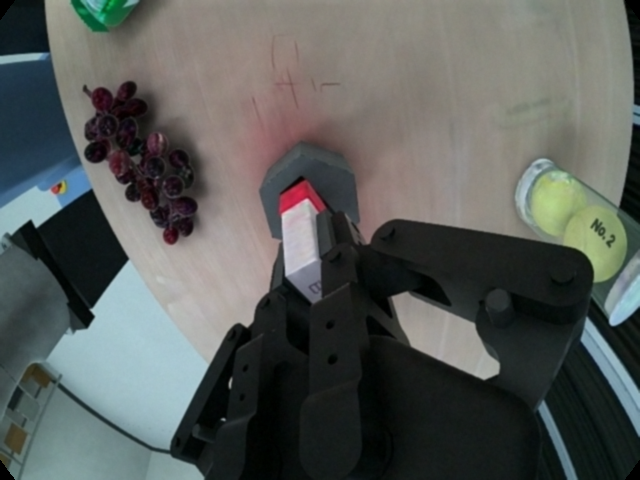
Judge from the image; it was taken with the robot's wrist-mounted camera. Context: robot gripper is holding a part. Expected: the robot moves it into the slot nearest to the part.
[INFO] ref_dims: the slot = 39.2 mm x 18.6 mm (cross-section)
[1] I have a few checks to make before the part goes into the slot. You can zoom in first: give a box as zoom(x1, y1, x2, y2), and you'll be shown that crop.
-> zoom(180, 120, 370, 310)
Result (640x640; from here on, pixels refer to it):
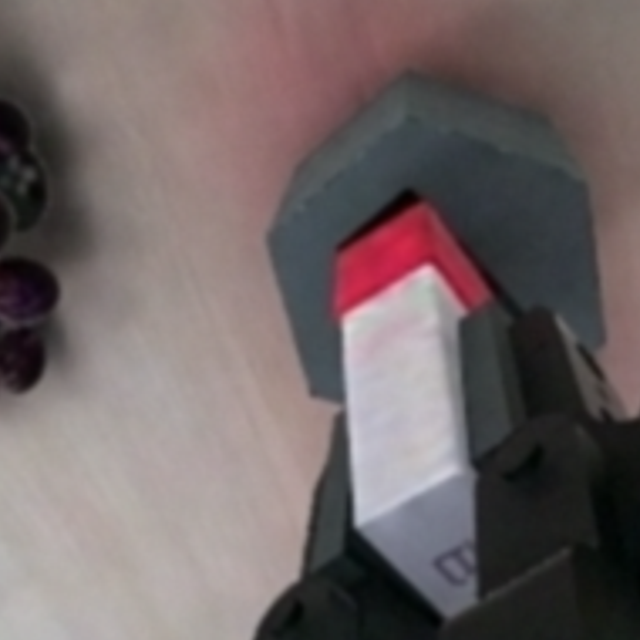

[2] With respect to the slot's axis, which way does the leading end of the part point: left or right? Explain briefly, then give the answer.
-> Leading end at x=442, y=311
30 mm back along its center line: x=458, y=411
If it were straight, that would be at x=449, y=401
The difference has a component of 8.8 px right
At about 7.09 px/mm, that's 8.8 / 7.09 = 1.2 mm
Its back end leans asin(1.2 / 30) = 2° that way, so its leading end points left
=> Left

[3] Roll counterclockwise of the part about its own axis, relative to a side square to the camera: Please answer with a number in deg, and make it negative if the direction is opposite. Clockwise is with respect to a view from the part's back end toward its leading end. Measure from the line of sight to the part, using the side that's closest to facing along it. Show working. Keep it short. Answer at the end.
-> Across its leading end, its midline runs from x=399, y=337 to x=486, y=285
Square to the camera, that would run from x=392, y=319 to x=493, y=303
So it's rolled about 24° counterclockwise
=> +24

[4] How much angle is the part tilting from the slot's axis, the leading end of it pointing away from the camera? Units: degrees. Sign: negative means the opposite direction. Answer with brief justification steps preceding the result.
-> If it were straight, the part would be seen about 25° from end-on
It's seen about 29° from end-on
Its back end leans 29 - 25 = 4° farther from the camera, so its leading end points closer to the camera
=> -4

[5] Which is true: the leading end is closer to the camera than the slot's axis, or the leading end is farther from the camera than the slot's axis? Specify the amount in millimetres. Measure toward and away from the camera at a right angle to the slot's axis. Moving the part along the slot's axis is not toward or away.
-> Closer, 3.0 mm

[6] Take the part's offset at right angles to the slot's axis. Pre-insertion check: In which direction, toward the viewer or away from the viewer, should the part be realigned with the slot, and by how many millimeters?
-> Away from the viewer, 3.0 mm

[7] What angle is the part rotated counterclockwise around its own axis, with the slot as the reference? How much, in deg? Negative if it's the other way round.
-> -8

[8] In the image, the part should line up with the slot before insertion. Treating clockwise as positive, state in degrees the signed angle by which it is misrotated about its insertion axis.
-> +8°
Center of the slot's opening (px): x=441, y=292
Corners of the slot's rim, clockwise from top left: x=332, y=250, x=409, y=185, x=544, y=333, x=470, y=389
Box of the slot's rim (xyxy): [332, 185, 544, 389]
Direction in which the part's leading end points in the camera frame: [-0.10, -0.56, 0.82]
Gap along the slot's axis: 14.7 mm
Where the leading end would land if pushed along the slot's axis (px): x=440, y=278
